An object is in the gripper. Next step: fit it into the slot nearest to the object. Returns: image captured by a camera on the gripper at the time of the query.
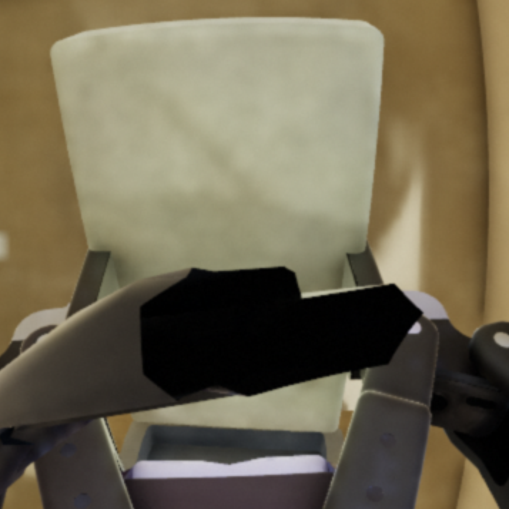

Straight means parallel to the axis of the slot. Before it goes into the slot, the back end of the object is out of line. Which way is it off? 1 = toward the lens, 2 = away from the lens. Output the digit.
1
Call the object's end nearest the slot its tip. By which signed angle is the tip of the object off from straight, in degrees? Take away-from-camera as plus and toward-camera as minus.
+2°
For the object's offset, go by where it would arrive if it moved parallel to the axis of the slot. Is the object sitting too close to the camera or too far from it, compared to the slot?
Too far
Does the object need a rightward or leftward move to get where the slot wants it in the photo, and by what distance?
Leftward, 2.4 mm
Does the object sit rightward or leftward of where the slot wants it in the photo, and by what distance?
Rightward, 2.4 mm
